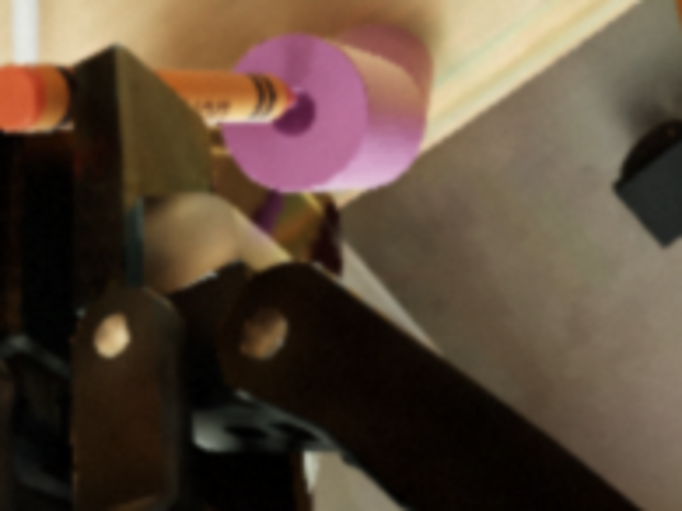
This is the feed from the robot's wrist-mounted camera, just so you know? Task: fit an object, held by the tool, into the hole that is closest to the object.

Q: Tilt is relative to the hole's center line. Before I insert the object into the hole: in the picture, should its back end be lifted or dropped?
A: Lifted
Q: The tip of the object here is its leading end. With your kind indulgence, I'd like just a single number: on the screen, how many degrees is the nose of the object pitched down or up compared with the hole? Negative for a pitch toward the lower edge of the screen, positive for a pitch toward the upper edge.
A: +3°
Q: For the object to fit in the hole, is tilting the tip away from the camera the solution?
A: Yes
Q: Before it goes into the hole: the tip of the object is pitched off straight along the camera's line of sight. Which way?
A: Toward the lens
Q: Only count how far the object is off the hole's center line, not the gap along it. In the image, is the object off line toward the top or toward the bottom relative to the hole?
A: Toward the top
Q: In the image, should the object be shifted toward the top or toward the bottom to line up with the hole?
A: Toward the bottom
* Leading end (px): (288, 97)
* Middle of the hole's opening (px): (292, 112)
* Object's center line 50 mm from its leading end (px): (161, 97)
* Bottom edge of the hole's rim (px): (288, 136)
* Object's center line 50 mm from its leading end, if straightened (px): (175, 78)
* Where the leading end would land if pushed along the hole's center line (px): (292, 97)
